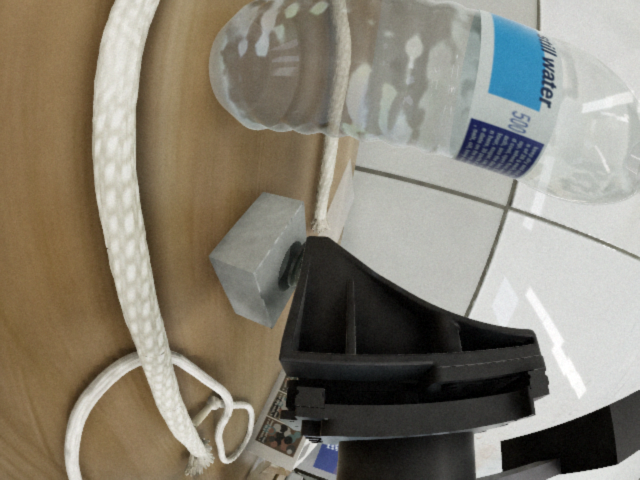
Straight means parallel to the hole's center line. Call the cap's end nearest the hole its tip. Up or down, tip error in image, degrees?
Up 7°
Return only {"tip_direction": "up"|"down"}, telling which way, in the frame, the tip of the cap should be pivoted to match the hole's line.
{"tip_direction": "down"}
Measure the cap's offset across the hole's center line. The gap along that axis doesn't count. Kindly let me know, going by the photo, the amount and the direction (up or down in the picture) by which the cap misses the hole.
Up, 5 mm
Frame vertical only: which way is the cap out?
Toward the top
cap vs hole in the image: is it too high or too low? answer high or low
high
